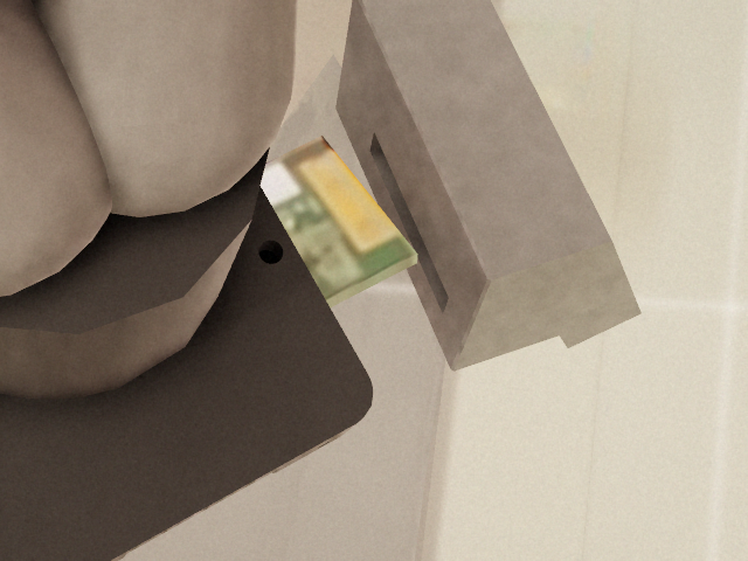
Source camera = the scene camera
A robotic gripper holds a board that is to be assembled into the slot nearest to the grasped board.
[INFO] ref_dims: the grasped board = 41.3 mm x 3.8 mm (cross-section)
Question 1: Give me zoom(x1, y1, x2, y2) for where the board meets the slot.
zoom(140, 0, 510, 370)
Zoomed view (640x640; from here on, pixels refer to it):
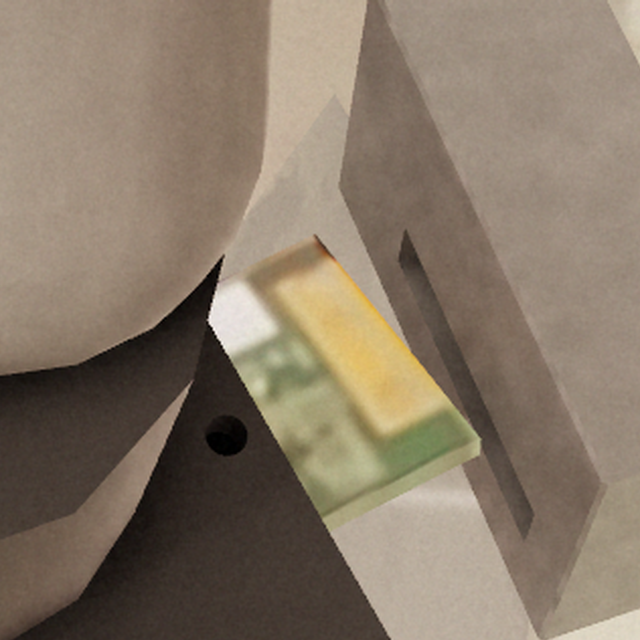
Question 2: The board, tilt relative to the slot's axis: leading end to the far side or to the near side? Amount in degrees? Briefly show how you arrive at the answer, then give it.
Leading end at [398, 340]
10 mm back along its center line: [336, 371]
If it were straight, that would be at [331, 360]
The difference has a component of 1.0 px to the near side
At about 1.72 px/mm, that's 1.0 / 1.72 = 0.6 mm
Its tail end leans asin(0.6 / 10) = 3° that way, so its leading end points to the far side
Final answer: 3 degrees to the far side
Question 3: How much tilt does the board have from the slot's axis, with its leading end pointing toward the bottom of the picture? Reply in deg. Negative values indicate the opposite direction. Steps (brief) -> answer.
Leading end at [398, 340]
10 mm back along its center line: [336, 371]
If it were straight, that would be at [331, 360]
The difference has a component of 12.3 px toward the bottom of the picture
At about 7.29 px/mm, that's 12.3 / 7.29 = 1.7 mm
Its tail end leans asin(1.7 / 10) = 10° that way, so its leading end points toward the top of the picture
Final answer: -10
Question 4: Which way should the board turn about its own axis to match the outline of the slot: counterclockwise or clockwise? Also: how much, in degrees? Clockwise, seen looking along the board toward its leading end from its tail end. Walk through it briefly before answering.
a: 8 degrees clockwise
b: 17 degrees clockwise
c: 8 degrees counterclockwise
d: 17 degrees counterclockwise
Across its leading end, its midline runs from [320, 239] to [480, 446]
Matched to the slot, that would run from [321, 227] to [478, 457]
So it's rolled about 8° counterclockwise
Final answer: a
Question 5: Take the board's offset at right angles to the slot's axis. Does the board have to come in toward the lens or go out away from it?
in
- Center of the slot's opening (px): [463, 382]
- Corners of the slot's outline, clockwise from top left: [404, 226], [534, 514], [524, 543], [398, 260]
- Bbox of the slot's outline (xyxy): [398, 226, 534, 543]
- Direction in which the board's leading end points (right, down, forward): [0.85, -0.45, 0.29]
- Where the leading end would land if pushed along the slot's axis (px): [438, 328]
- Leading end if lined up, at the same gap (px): [423, 395]
